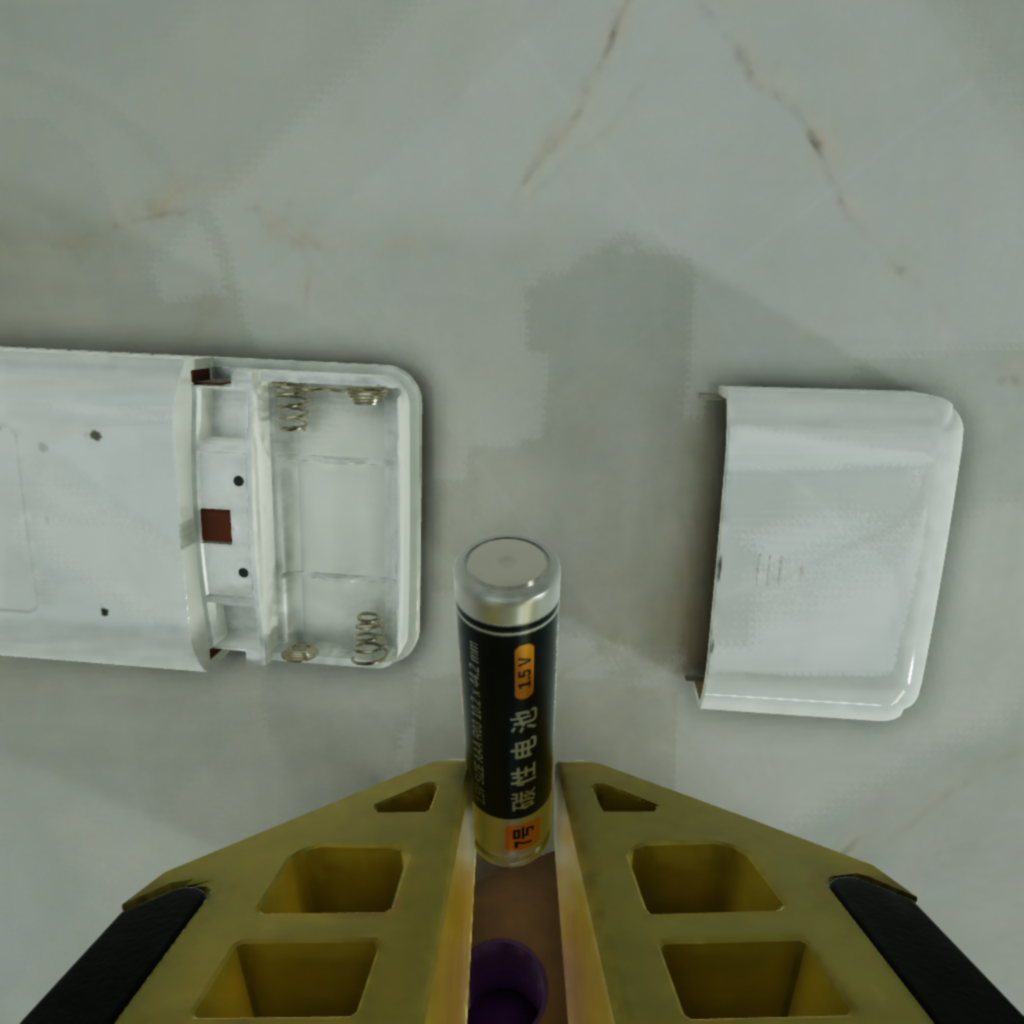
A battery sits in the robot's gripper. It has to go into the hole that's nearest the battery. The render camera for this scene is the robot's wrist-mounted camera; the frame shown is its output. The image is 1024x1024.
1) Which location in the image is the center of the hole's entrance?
(500, 988)
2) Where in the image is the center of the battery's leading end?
(510, 836)
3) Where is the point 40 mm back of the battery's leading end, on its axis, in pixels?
(507, 598)
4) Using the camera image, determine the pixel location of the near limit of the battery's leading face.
(512, 874)
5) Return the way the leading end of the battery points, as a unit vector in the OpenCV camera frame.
[0.01, 0.83, 0.56]
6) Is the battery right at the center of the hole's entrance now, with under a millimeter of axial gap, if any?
no
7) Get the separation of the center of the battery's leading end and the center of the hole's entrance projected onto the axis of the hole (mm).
24.6 mm
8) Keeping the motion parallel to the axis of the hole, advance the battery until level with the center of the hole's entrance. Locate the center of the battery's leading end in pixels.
(513, 931)
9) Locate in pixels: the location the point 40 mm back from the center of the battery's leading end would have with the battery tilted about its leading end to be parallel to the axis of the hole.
(504, 603)
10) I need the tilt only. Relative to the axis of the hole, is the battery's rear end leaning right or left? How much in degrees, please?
right, 1°
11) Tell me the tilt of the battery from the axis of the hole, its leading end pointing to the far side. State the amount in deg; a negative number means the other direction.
-1
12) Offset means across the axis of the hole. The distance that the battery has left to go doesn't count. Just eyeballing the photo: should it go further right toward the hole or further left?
It should go further left.
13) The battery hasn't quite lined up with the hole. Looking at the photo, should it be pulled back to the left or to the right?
It should be pulled back to the left.
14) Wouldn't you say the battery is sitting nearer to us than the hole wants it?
No
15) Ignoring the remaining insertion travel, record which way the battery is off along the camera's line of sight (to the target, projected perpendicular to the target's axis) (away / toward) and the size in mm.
Away, 7.6 mm
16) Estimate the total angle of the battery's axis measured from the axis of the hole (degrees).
1°
